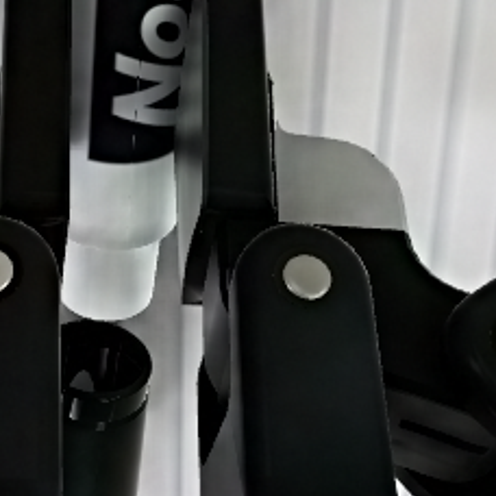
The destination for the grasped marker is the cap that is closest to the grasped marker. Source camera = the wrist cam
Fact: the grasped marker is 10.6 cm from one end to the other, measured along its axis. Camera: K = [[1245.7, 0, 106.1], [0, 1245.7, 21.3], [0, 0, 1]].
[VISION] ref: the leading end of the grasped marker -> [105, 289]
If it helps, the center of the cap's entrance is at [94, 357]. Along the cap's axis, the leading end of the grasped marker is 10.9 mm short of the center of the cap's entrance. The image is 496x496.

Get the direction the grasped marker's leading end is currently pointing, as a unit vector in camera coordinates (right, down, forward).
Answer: [-0.05, 0.89, 0.45]
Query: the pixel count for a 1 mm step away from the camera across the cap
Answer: 5.2
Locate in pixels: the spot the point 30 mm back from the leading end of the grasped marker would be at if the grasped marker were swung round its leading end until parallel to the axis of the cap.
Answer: [138, 86]
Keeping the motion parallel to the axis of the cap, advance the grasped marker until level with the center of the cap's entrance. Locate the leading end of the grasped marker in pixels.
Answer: [94, 355]
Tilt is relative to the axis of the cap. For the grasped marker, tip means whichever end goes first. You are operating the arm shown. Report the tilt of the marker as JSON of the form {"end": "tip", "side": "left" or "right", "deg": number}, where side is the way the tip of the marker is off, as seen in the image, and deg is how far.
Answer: {"end": "tip", "side": "right", "deg": 4}
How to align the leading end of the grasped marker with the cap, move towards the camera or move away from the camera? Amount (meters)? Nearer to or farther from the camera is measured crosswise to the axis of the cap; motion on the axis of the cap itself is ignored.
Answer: 0.000 m
